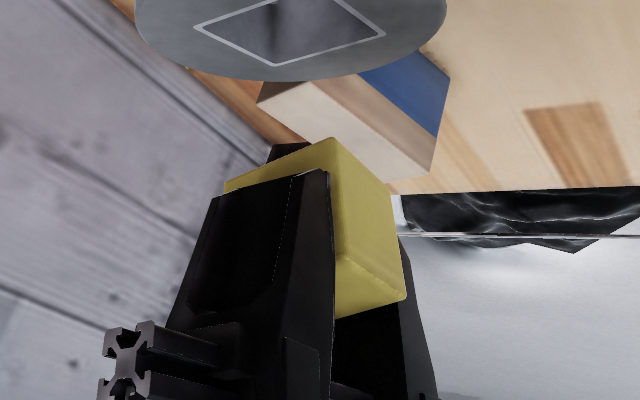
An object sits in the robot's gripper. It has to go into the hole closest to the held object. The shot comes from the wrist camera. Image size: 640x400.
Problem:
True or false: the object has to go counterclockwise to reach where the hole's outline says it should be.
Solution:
True.

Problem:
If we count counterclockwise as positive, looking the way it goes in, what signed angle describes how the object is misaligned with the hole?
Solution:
-2°

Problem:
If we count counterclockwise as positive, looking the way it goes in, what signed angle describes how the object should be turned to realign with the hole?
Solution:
2°

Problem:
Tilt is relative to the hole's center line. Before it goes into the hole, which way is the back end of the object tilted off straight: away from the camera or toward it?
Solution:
The back end is tilted 22° toward the camera.

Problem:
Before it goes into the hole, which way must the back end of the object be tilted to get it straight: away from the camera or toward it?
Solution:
The back end must be tilted 22° away from the camera.

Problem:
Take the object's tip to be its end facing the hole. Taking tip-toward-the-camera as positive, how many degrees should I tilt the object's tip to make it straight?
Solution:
22 degrees

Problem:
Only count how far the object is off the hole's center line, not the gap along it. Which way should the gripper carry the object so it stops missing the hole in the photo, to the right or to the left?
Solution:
It should carry it to the left.

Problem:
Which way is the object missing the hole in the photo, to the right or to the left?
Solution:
It's missing it to the right.

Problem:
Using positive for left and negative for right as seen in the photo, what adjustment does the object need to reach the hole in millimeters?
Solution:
+2.1 mm

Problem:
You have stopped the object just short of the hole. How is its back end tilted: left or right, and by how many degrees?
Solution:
Right, 2°
